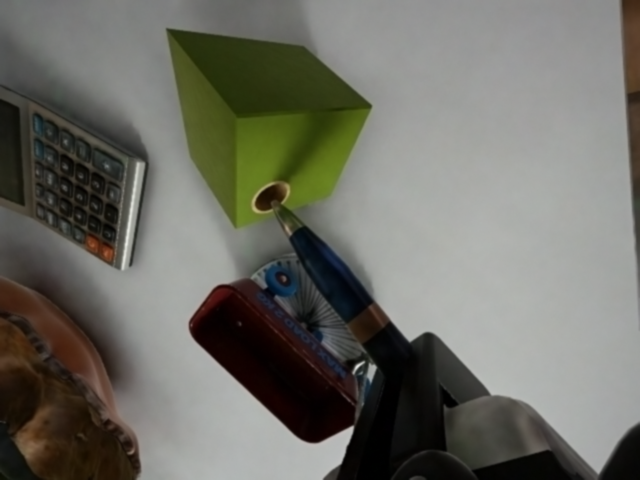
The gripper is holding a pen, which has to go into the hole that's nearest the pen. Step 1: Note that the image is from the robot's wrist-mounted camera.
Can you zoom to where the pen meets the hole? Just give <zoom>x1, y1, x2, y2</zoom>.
<zoom>180, 130, 340, 290</zoom>
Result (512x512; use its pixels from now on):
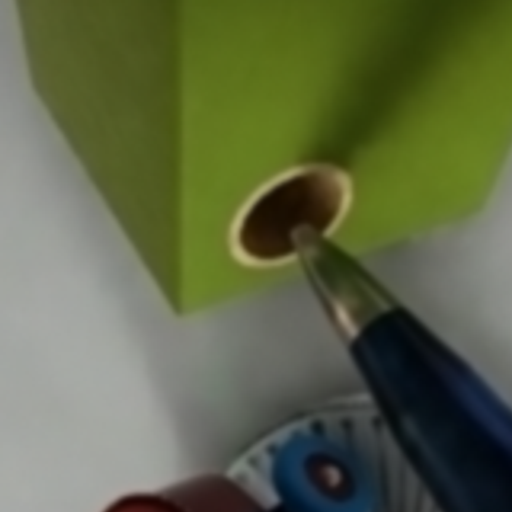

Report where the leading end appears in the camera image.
(300, 232)

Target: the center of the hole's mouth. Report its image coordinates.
(293, 217)

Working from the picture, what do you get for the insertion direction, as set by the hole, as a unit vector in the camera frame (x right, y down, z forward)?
[-0.58, -0.75, 0.31]

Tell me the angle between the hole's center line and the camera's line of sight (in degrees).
56°

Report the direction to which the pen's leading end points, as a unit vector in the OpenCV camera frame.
[-0.60, -0.73, 0.32]

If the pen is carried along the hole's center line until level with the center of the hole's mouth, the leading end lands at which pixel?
(285, 212)

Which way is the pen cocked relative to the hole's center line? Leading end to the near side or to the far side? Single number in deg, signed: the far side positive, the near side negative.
0

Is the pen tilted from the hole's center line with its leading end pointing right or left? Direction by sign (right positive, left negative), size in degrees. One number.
-1

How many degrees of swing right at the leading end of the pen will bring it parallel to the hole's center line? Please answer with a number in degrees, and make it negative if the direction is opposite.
1

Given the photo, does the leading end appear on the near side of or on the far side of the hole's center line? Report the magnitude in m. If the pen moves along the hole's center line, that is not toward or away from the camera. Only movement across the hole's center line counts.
Near side, 0.002 m

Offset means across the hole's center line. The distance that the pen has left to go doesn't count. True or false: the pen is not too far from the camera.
True

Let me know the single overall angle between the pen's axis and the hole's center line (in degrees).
1°
